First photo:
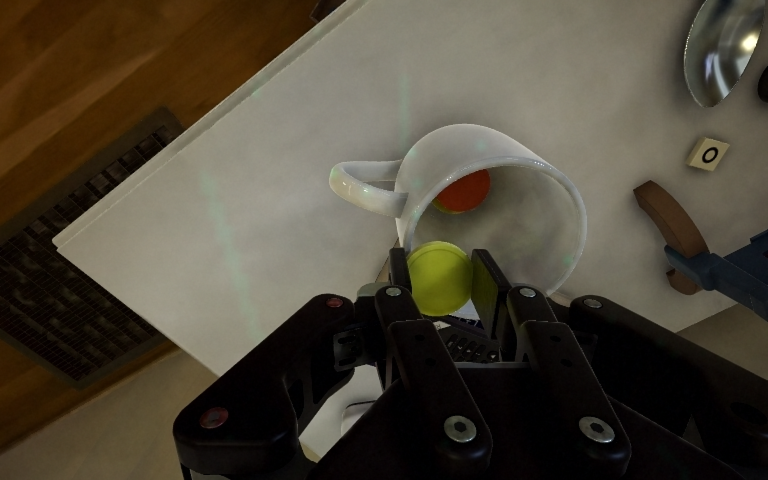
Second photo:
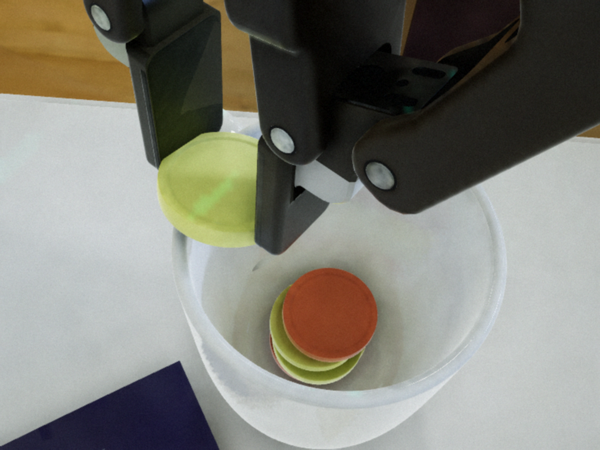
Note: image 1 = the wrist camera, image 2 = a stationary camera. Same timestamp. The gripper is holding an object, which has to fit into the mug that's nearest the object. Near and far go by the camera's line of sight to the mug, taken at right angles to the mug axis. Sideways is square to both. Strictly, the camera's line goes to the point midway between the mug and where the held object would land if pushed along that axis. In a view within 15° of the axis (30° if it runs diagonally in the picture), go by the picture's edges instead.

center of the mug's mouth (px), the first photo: (495, 248)
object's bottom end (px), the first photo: (436, 276)
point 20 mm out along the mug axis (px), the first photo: (510, 272)
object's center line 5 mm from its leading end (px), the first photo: (437, 280)
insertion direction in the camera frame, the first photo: [-0.06, -0.46, 0.88]
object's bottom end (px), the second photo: (226, 194)
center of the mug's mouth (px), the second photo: (340, 236)
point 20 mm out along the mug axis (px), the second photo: (350, 194)
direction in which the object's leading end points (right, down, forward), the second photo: [-0.18, 0.63, 0.75]
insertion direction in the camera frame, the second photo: [-0.05, 0.47, 0.88]
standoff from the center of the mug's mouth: 0.0055 m
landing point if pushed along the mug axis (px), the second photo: (228, 206)
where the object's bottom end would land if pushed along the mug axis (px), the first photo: (433, 270)

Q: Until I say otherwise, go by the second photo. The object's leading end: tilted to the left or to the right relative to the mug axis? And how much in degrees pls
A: left, 7°

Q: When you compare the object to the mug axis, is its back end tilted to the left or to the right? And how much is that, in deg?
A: right, 7°

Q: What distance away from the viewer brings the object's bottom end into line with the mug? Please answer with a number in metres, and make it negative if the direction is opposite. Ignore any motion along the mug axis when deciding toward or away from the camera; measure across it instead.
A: -0.0069

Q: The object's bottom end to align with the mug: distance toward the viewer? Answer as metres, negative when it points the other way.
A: 0.0069

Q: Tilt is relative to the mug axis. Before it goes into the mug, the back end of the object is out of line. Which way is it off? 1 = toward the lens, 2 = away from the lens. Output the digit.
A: 2
